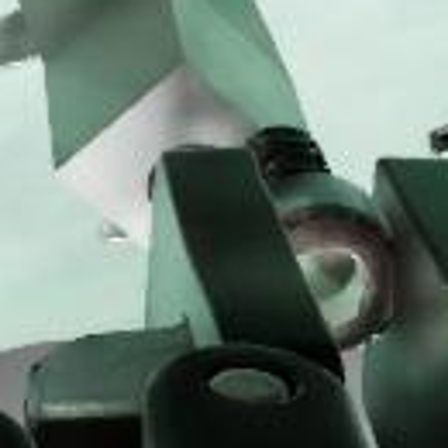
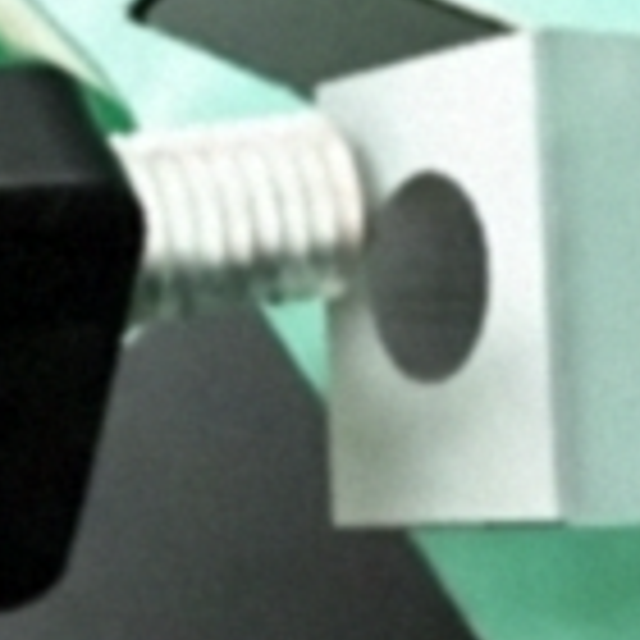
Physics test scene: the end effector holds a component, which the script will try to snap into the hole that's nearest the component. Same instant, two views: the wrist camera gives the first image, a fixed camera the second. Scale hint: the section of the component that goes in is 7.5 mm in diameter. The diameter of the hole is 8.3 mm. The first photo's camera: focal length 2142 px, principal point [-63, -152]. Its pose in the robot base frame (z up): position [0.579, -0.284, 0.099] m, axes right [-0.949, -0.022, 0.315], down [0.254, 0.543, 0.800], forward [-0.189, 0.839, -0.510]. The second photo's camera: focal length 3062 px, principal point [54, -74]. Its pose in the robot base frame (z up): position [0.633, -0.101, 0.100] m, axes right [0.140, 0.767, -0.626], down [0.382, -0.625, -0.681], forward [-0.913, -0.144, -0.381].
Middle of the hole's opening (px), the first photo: [195, 185]
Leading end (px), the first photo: [280, 167]
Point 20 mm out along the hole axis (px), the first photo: [225, 323]
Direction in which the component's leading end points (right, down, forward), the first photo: [0.02, -0.22, 0.98]
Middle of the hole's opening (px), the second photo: [427, 276]
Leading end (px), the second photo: [317, 206]
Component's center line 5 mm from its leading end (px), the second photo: [206, 220]
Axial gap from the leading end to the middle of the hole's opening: 0.8 mm
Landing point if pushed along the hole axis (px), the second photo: [332, 206]
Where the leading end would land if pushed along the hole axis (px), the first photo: [279, 162]

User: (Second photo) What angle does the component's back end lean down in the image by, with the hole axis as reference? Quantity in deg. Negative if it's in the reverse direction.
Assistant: 8.3

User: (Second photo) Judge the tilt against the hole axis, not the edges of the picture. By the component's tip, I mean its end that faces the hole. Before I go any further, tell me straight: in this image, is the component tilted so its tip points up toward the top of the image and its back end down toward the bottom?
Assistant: Yes

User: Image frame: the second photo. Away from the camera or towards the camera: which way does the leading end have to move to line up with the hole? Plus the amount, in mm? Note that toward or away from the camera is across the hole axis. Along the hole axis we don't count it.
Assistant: Towards, 6.9 mm

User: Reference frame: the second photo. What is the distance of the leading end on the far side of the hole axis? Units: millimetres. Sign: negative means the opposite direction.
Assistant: 6.9

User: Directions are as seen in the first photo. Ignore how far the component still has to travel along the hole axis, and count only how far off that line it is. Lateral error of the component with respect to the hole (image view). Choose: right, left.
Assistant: Right

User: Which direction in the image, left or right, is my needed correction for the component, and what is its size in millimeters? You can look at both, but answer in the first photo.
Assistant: Left, 7.3 mm
